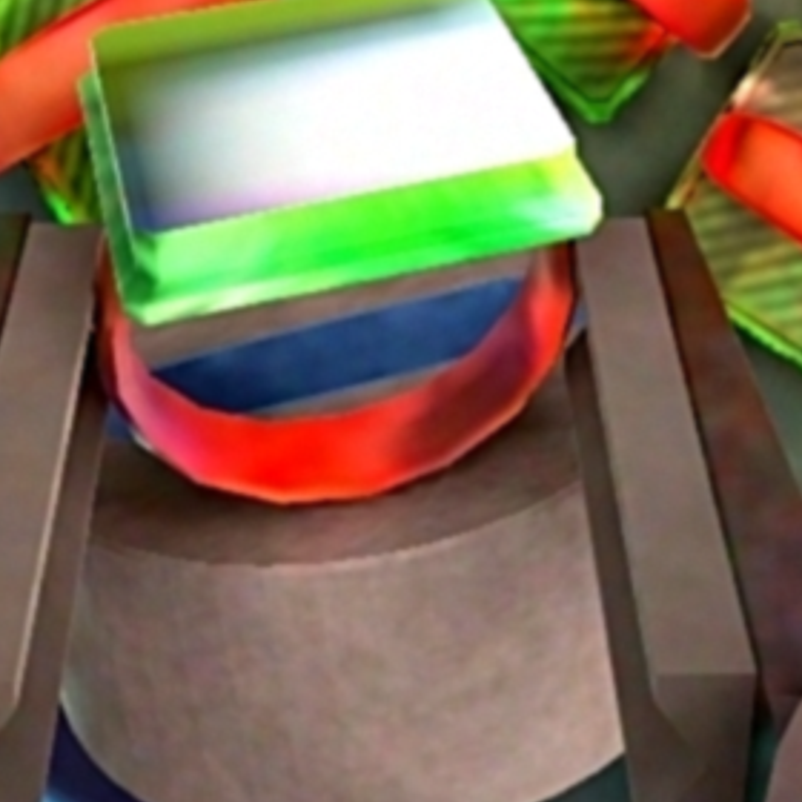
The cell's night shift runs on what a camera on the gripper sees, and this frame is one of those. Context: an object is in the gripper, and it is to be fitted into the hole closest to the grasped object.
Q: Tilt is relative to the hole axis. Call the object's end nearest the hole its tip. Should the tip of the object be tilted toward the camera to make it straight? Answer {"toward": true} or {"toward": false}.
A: {"toward": true}

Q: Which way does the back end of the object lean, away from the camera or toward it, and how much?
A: Toward the camera, 9 degrees.

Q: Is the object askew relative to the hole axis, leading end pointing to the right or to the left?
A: Left

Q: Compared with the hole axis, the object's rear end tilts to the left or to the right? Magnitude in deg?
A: 3° right

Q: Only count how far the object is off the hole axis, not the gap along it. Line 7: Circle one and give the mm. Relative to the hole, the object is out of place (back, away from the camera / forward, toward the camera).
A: Forward, toward the camera, 26 mm

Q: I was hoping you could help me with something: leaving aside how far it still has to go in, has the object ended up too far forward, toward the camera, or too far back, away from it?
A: forward
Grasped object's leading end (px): (355, 466)
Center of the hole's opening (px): (344, 352)
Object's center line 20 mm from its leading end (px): (340, 316)
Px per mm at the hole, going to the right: 8.4
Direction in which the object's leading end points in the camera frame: [0.07, 0.90, 0.44]
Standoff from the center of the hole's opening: 1 mm
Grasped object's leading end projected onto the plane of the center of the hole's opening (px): (357, 475)
